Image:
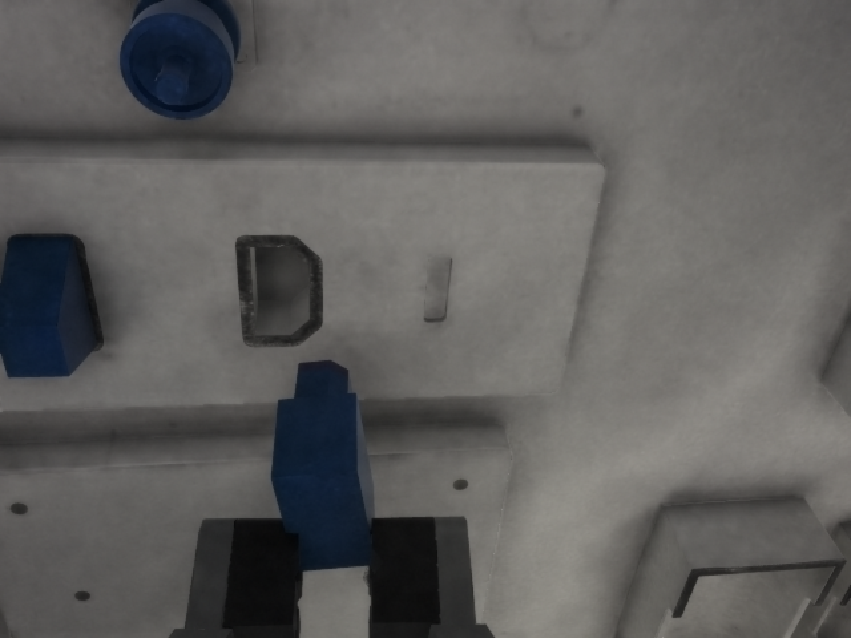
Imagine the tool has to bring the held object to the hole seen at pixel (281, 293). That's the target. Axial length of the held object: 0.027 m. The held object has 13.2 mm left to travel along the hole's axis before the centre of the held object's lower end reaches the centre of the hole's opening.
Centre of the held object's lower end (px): (330, 400)
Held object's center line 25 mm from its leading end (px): (322, 512)
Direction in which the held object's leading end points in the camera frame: [-0.04, -0.59, 0.81]
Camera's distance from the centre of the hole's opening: 14.6 cm
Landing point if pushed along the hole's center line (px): (328, 352)
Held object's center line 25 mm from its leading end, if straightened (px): (337, 511)
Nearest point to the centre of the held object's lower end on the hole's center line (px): (280, 339)

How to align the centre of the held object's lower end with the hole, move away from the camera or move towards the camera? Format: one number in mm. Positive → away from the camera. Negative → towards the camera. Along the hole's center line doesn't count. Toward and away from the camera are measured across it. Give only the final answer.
-13

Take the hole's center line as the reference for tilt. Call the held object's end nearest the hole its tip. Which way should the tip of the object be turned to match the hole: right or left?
Left

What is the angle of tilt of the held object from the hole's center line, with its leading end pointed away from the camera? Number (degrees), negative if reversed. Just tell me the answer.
-0.5
